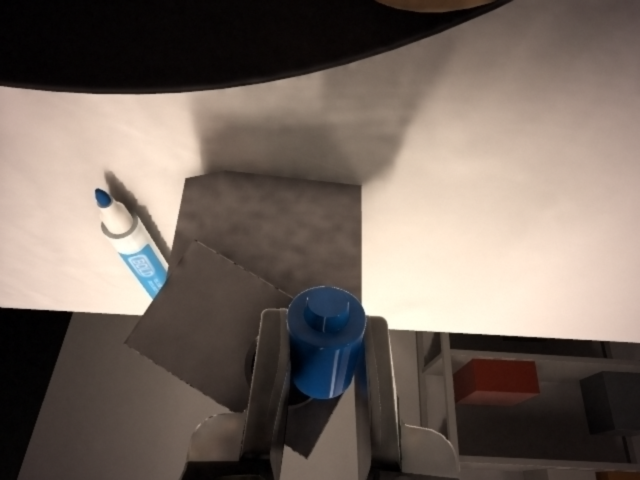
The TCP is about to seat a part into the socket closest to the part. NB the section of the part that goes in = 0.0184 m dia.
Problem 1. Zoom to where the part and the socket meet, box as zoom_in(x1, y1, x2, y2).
zoom_in(220, 240, 460, 480)
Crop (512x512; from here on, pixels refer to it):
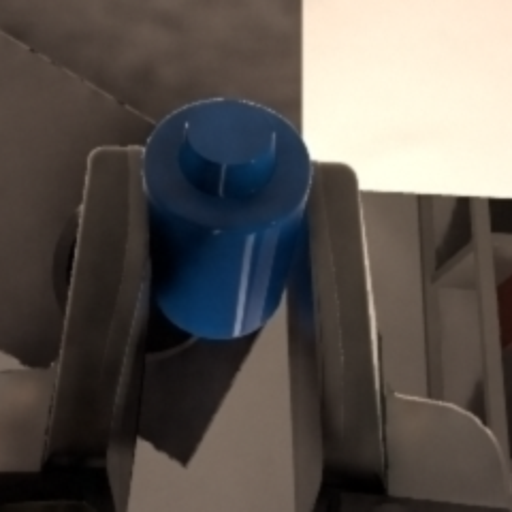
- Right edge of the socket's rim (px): (228, 269)
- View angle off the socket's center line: 3°
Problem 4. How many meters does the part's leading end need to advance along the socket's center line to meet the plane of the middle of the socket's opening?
Hard to tell from nearly end-on: probably 0.0050 to 0.0200 m. A look from the side would help.
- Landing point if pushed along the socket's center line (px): (216, 281)
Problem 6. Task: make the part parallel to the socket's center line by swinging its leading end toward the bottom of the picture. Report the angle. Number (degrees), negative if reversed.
-33
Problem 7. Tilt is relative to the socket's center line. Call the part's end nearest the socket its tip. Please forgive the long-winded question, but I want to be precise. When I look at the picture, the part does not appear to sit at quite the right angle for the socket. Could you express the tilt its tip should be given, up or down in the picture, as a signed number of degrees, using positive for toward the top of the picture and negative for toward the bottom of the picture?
+33°
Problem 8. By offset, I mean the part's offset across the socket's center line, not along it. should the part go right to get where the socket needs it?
no
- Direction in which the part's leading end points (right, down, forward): [-0.04, 0.75, 0.66]
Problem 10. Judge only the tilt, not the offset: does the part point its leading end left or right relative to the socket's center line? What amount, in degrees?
Left, 1°
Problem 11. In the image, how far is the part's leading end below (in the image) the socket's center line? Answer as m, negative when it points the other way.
0.0017
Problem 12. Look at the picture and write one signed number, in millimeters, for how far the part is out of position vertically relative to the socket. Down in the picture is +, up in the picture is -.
+1.7 mm
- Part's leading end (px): (218, 281)
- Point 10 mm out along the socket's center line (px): (136, 267)
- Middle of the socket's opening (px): (140, 269)
